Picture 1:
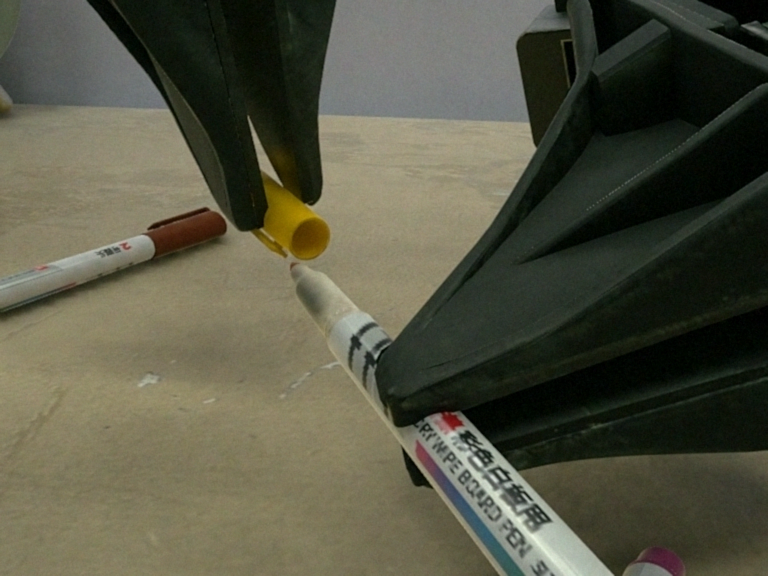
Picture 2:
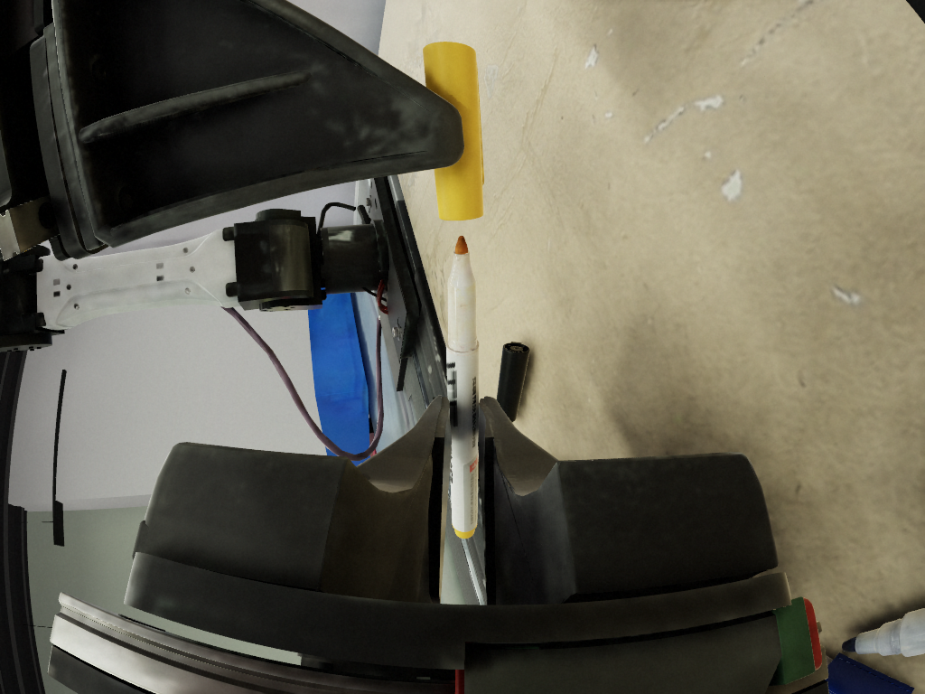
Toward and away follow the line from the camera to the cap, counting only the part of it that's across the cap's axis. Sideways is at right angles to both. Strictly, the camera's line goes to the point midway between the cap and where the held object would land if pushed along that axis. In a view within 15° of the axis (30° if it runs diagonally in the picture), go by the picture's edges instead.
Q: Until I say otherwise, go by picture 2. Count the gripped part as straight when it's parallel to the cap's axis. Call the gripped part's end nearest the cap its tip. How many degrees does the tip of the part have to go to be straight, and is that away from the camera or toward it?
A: 5°, away from the camera

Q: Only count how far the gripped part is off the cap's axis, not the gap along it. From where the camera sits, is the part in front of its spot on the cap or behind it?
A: behind

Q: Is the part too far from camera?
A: Yes

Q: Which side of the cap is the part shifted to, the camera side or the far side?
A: The far side, 8 mm.

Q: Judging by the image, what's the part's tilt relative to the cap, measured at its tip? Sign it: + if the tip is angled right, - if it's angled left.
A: 3°

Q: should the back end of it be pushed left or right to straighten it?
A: right
